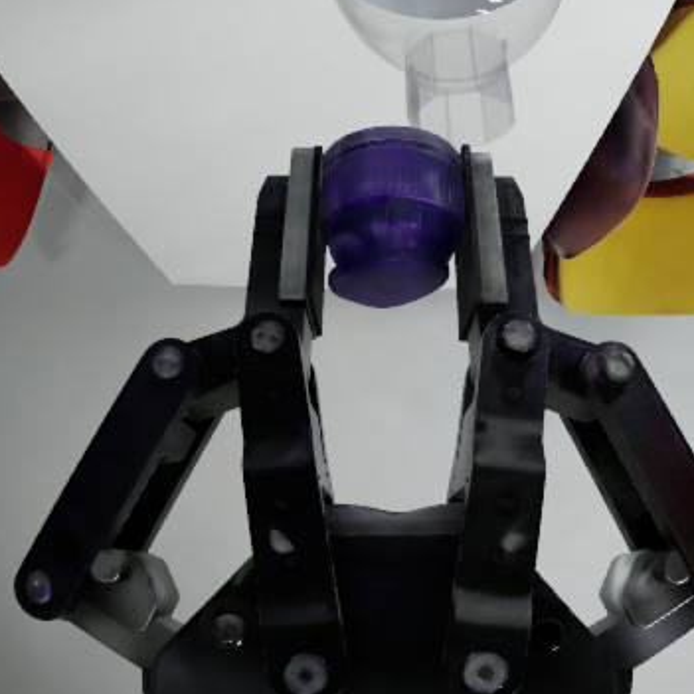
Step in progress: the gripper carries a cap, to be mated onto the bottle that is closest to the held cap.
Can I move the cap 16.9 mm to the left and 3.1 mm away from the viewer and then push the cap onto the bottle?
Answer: Not yet. That move goes the wrong way. Swing the cap's rear end 6° away from the viewer, pivoting on its leading end. Move the cap 16.9 mm to the right and 3.1 mm away from the viewer. Then guide it straight on.

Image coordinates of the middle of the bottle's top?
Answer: (462, 121)

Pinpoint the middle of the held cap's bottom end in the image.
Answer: (391, 169)

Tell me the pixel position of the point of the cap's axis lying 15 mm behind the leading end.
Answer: (391, 228)

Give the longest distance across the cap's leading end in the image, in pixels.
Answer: 142

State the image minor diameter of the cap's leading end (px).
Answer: 83

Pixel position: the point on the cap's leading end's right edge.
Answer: (463, 166)

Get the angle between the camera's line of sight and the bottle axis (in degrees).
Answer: 57

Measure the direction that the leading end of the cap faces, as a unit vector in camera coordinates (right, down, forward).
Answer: [0.01, -0.85, 0.53]

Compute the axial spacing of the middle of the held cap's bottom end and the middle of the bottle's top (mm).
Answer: 14.0

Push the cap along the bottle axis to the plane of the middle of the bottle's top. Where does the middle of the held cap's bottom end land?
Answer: (390, 117)

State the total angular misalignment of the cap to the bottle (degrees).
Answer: 6
